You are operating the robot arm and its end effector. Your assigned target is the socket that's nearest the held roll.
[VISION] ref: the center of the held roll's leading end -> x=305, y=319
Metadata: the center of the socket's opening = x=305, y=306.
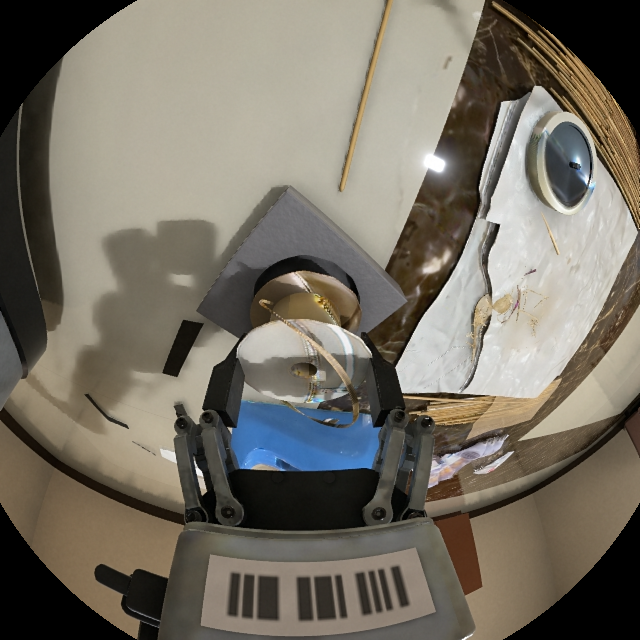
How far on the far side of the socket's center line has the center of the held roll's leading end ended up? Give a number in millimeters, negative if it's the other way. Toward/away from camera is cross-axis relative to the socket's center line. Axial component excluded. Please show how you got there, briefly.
Leading end at x=305, y=319, socket at x=305, y=306
Gap along the axis ≈ 14.7 mm
Pushed straight in, it lands at x=306, y=306
Its miss has a component of 0.5 px away from the camera
Scale that way ≈ 1.13 px/mm
Offset = 0.5 / 1.13 = 0.4 mm
=> 0.4
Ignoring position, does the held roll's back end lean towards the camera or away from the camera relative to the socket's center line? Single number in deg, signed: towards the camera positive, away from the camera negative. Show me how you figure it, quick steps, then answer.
If it were straight, the held roll would be seen about 37° from end-on
It's seen about 42° from end-on
Its back end leans 42 - 37 = 5° away from the camera, so its leading end points towards the camera
=> -5
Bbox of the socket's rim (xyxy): [250, 255, 360, 346]
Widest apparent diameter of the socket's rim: 109 px
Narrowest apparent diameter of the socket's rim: 90 px
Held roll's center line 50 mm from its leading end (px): x=304, y=380
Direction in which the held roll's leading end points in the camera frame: [-0.02, -0.68, 0.74]
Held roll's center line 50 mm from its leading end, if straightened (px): x=303, y=375
